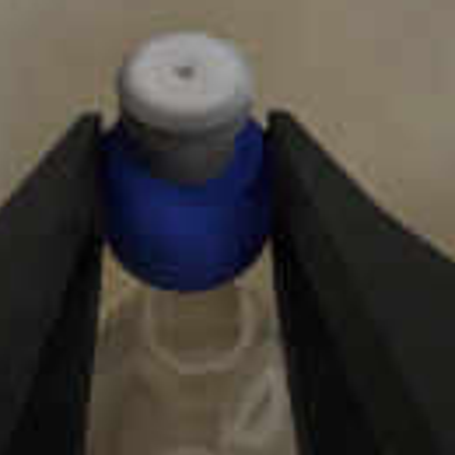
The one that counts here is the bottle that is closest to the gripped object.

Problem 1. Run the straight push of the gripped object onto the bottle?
No. Swing the gripped object's rear end 6° toward the viewer, pivoting on its bottom. Move the gripped object 2.4 mm to the right and 2.2 mm toward the viewer. Then push it straight on.
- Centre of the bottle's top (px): (198, 313)
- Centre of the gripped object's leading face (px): (186, 212)
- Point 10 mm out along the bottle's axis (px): (199, 288)
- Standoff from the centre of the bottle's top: 30.7 mm
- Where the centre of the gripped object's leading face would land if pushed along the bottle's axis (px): (185, 300)
